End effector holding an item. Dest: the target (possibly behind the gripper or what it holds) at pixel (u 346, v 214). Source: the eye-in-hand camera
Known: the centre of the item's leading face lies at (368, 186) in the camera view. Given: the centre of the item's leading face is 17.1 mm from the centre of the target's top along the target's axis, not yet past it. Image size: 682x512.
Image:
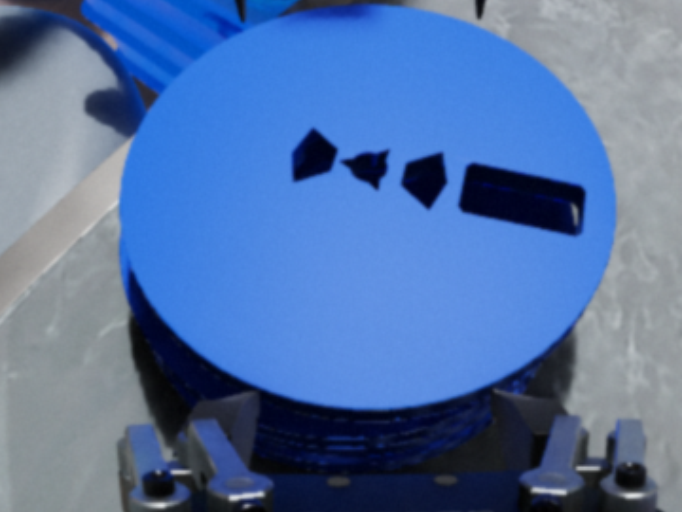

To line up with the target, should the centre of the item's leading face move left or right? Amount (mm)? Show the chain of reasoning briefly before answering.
Lower end at (368, 186), target at (346, 214)
Gap along the axis ≈ 17.1 mm
Pushed straight on, it lands at (368, 213)
Its miss has a component of 21.1 px right
Scale that way ≈ 2.62 px/mm
Offset = 21.1 / 2.62 = 8.1 mm
So: Left, 8.1 mm
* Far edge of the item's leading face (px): (364, 24)
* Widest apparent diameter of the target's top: 457 px
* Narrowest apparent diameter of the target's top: 382 px
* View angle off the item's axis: 37°
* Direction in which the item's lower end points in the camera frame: [0.03, 0.53, 0.85]
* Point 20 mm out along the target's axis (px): (346, 182)
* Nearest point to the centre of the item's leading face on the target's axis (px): (346, 187)
